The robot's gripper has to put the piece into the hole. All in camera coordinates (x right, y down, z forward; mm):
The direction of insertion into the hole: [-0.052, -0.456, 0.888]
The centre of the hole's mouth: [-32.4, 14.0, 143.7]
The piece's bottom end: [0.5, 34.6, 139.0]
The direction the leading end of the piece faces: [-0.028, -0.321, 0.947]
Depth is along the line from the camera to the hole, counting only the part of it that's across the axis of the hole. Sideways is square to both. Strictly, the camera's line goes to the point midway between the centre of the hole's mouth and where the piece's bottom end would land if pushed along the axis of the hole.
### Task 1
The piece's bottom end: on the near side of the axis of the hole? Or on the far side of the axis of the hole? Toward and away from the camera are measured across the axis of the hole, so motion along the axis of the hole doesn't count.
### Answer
Far side
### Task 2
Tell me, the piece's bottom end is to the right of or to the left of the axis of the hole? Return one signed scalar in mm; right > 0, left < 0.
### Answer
33.7
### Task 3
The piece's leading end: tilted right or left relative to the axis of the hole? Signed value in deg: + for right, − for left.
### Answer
2.3
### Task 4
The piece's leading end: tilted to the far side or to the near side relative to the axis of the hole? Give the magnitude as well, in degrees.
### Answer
Far side, 8.3°
